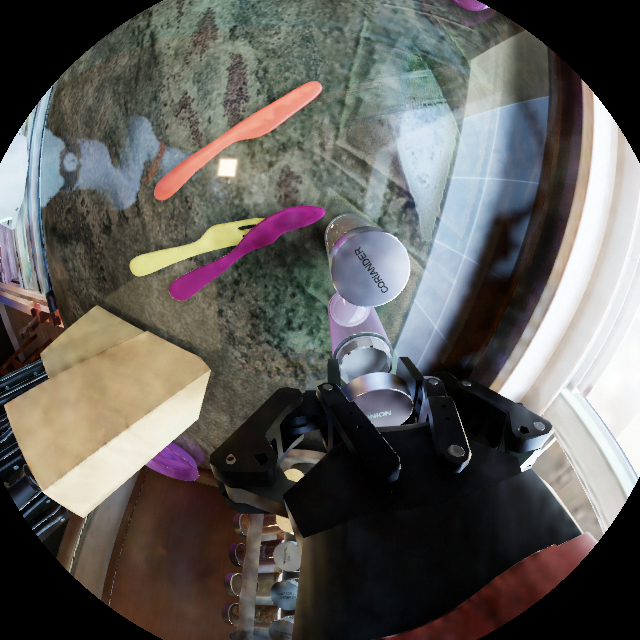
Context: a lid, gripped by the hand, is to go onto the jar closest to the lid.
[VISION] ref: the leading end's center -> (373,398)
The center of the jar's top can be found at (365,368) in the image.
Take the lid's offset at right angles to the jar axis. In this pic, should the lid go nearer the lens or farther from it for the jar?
Nearer

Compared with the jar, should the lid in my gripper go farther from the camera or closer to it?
It should go closer to the camera.

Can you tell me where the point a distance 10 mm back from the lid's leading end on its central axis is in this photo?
(376,411)

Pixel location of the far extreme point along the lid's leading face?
(378,418)

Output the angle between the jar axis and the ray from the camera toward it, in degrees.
43°

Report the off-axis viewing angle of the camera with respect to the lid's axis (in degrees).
51°

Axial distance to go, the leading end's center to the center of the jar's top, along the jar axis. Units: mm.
25.8 mm

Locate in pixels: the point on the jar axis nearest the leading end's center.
(372,396)

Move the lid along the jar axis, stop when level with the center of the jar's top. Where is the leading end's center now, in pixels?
(366,370)

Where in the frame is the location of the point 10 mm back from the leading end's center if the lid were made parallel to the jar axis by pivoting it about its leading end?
(376,411)
